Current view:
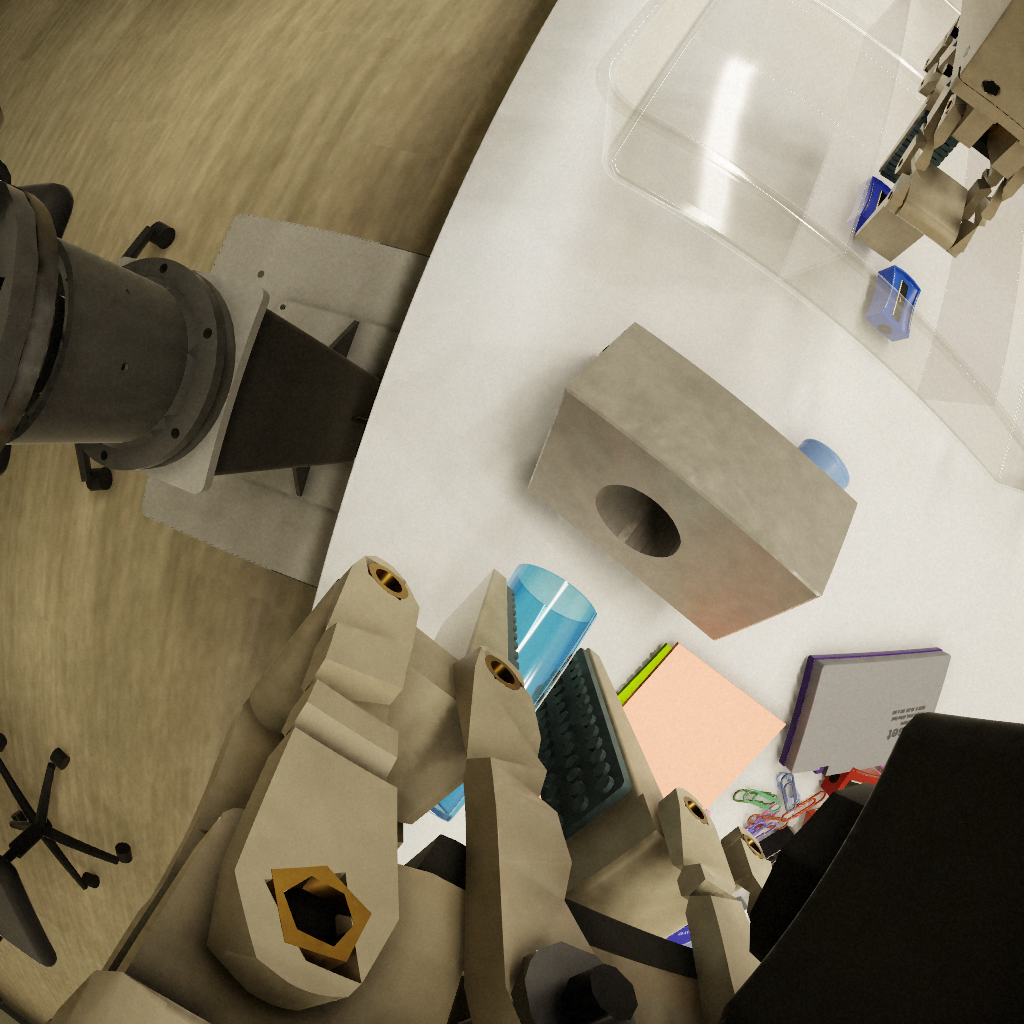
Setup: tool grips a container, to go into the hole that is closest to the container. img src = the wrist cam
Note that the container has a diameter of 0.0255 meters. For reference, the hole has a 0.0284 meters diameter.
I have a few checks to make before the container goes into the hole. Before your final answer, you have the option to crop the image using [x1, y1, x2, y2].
[480, 450, 740, 710]
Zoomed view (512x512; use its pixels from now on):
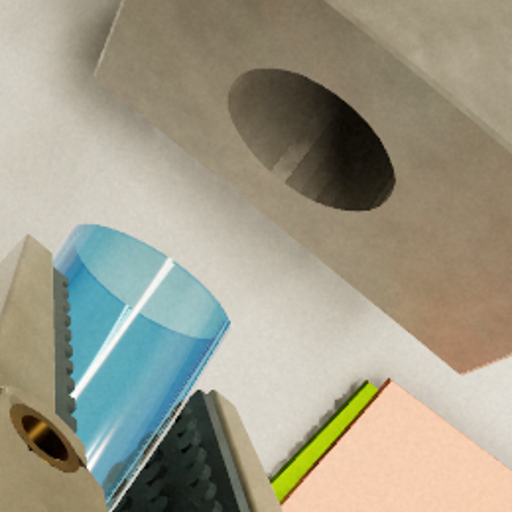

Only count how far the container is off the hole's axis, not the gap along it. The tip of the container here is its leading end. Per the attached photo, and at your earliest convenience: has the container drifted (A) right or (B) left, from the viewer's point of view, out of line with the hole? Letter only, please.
B

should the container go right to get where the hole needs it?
yes

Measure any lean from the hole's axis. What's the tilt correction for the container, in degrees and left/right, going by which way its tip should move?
5° right

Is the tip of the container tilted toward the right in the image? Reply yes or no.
no

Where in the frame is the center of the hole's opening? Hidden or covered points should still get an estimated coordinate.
[308, 142]

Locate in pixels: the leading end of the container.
[148, 285]

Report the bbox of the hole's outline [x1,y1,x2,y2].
[227, 68, 394, 211]

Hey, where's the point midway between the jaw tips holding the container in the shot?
[83, 387]

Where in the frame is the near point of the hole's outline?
[343, 99]

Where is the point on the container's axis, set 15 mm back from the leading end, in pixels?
[86, 375]

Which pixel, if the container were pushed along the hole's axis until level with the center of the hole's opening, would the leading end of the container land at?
[278, 122]

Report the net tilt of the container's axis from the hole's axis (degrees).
5°
